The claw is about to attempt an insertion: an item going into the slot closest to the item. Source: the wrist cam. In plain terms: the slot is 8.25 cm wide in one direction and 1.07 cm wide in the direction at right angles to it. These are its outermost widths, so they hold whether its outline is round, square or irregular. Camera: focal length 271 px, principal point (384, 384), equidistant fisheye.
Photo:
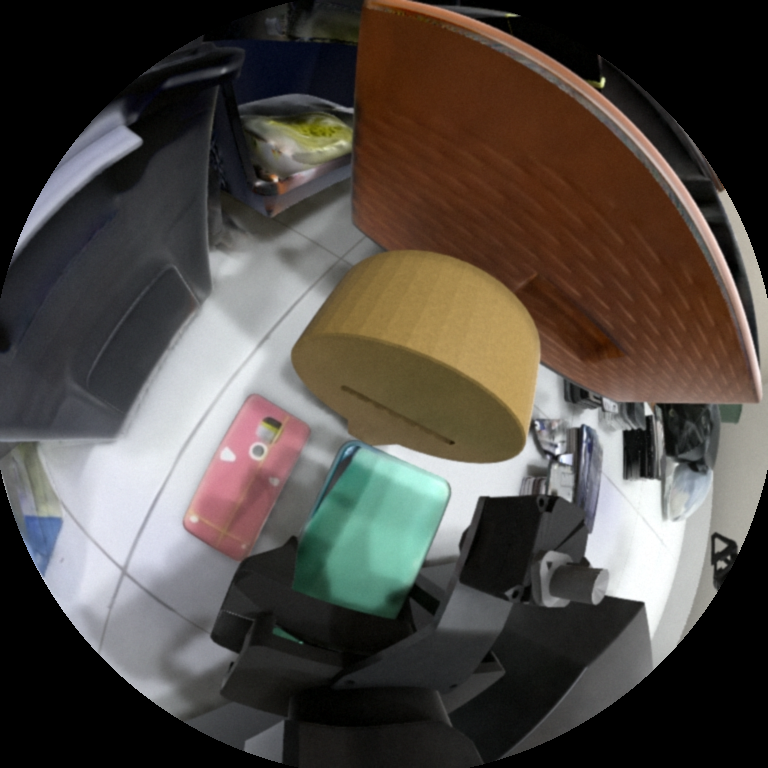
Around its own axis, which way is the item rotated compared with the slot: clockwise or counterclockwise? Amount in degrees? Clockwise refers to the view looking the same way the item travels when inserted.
Counterclockwise, 1°
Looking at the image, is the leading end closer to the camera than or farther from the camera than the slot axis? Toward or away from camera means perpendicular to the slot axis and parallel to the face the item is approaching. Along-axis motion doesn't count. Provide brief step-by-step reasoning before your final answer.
Leading end at (403, 460), slot at (400, 417)
Gap along the axis ≈ 22.9 mm
Pushed straight in, it lands at (416, 428)
Its miss has a component of 4.7 px farther from the camera
Scale that way ≈ 0.47 px/mm
Offset = 4.7 / 0.47 = 10.0 mm
=> Farther
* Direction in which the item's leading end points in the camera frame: [0.39, -0.84, 0.38]
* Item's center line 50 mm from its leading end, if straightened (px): (371, 532)
